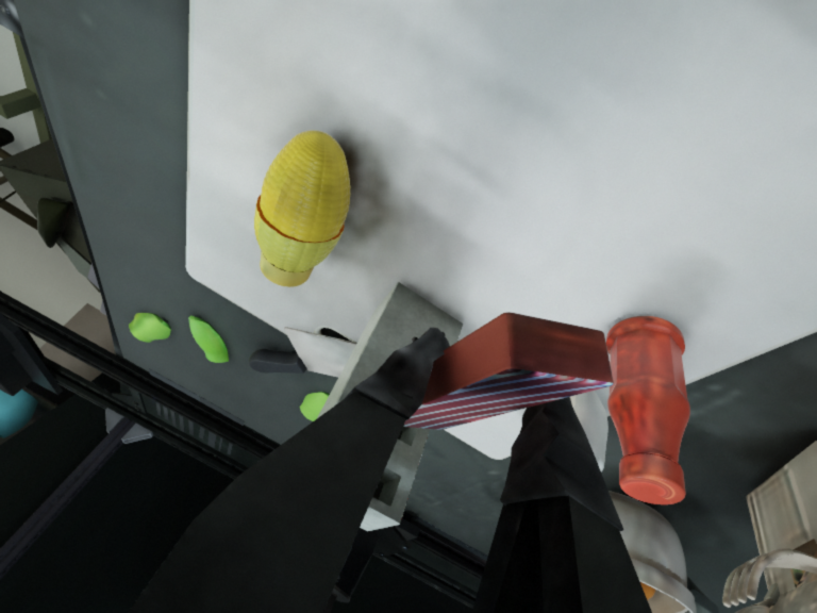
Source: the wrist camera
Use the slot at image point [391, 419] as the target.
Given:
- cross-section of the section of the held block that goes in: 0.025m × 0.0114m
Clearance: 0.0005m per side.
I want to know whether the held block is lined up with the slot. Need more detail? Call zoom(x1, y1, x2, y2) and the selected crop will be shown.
zoom(270, 153, 730, 613)
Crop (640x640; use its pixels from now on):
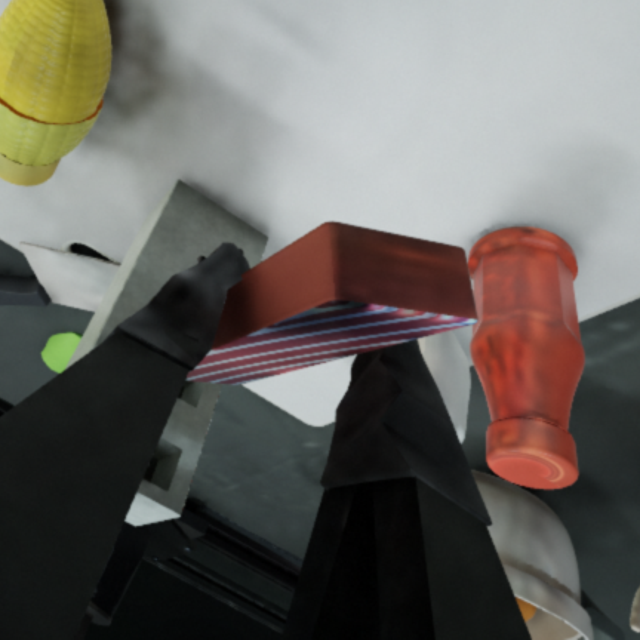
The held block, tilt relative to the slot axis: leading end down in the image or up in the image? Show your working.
Leading end at [195, 358]
50 mm back along its center line: [304, 313]
If it were straight, that would be at [319, 276]
The difference has a component of 40.2 px down in the image
At about 5.09 px/mm, that's 40.2 / 5.09 = 7.9 mm
Its tail end leans asin(7.9 / 50) = 9° that way, so its leading end points up in the image
Final answer: up
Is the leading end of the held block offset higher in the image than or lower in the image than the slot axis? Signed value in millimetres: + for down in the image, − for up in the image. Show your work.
Leading end at [195, 358], slot at [168, 370]
Gap along the axis ≈ 36.0 mm
Pushed straight in, it lands at [139, 394]
Its miss has a component of 28.6 px down in the image
Scale that way ≈ 3.26 px/mm
Offset = 28.6 / 3.26 = 8.8 mm
Final answer: 8.8
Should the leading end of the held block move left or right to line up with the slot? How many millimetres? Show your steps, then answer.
Leading end at [195, 358], slot at [168, 370]
Gap along the axis ≈ 36.0 mm
Pushed straight in, it lands at [139, 394]
Its miss has a component of 27.6 px left
Scale that way ≈ 3.02 px/mm
Offset = 27.6 / 3.02 = 9.1 mm
Final answer: 9.1 mm right
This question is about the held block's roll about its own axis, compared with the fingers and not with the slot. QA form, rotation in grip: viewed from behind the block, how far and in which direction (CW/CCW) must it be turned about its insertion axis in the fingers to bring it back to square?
24° CW
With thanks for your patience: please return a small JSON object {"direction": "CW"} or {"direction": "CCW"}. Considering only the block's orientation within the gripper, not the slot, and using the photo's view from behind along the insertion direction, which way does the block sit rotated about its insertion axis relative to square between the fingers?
{"direction": "CCW"}
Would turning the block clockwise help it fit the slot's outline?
Yes.
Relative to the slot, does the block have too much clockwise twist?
No.
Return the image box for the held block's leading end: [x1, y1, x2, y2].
[146, 330, 240, 385]
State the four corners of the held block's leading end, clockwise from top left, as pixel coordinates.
[149, 330], [239, 340], [240, 385], [146, 378]
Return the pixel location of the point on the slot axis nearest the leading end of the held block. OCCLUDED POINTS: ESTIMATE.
[225, 331]
